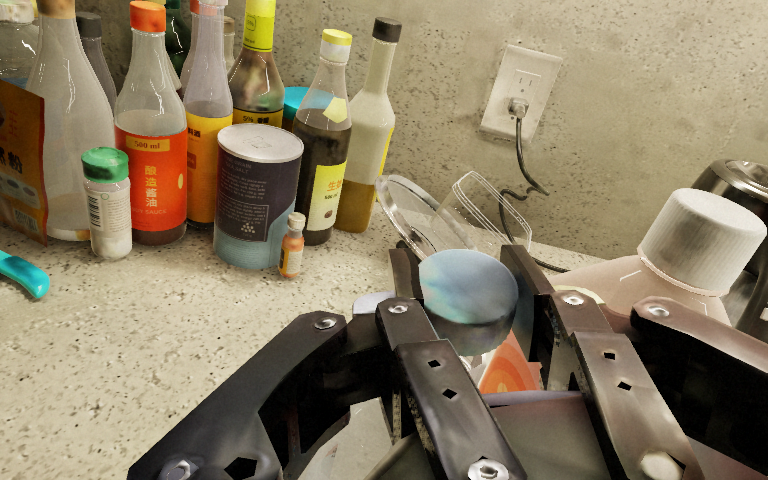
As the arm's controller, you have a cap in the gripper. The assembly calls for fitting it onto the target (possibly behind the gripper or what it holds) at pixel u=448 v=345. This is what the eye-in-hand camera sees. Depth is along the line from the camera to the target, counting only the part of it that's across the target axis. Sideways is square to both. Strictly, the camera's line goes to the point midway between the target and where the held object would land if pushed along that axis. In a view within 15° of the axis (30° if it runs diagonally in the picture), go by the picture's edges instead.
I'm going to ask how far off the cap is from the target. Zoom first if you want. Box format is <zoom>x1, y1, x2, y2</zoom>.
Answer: <zoom>380, 240, 560, 420</zoom>
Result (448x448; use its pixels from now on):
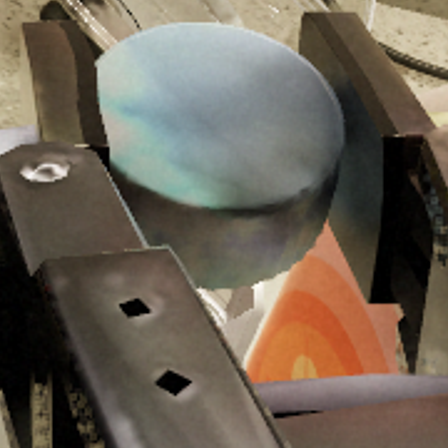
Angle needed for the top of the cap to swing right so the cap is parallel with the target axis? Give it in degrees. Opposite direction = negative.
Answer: +8
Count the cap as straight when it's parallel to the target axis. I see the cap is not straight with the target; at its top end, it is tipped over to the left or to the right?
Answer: It is tipped to the left.
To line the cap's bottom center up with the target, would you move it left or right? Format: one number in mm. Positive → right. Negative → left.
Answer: +0.3
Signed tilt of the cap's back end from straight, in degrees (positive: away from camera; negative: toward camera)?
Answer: -13°
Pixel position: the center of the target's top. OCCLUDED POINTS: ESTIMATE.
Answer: (170, 263)
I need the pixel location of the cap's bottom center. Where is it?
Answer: (198, 185)
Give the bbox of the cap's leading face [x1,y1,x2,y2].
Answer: [70, 93, 327, 292]
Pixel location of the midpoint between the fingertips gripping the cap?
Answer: (180, 84)
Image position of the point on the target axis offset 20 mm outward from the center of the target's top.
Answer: (216, 148)
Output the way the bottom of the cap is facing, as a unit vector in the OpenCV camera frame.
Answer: [-0.01, 0.74, 0.67]
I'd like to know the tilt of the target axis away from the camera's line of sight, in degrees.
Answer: 49°
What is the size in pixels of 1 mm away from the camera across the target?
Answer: 5.0
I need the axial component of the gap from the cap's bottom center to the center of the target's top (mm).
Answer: 13.4 mm
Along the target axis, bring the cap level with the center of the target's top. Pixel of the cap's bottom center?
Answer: (169, 260)
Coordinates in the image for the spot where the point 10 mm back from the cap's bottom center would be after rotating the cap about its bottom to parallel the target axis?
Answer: (222, 125)
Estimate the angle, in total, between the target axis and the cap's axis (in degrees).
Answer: 15°
